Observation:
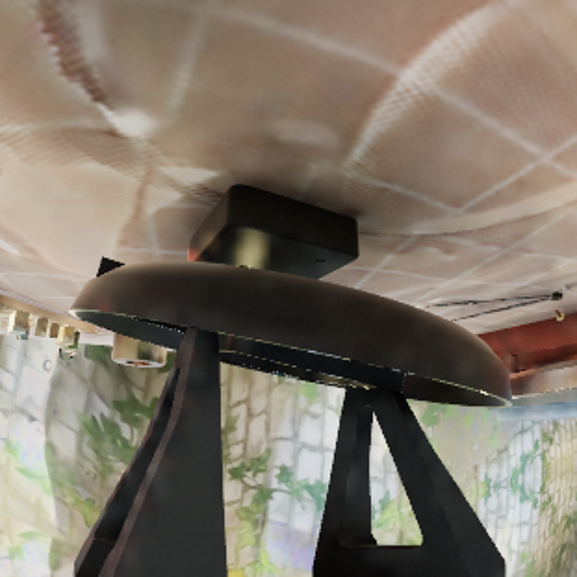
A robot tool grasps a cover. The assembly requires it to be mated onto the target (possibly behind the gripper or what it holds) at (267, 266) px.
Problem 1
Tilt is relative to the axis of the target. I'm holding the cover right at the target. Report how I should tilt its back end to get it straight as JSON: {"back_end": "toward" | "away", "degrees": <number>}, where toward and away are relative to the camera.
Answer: {"back_end": "toward", "degrees": 5}

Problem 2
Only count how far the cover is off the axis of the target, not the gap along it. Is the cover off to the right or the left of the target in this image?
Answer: The right

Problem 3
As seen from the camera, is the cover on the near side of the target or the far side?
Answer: near

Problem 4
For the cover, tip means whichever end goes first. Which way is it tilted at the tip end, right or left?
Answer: right

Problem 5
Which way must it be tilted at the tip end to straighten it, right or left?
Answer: left

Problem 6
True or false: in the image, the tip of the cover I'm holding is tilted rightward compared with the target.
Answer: True
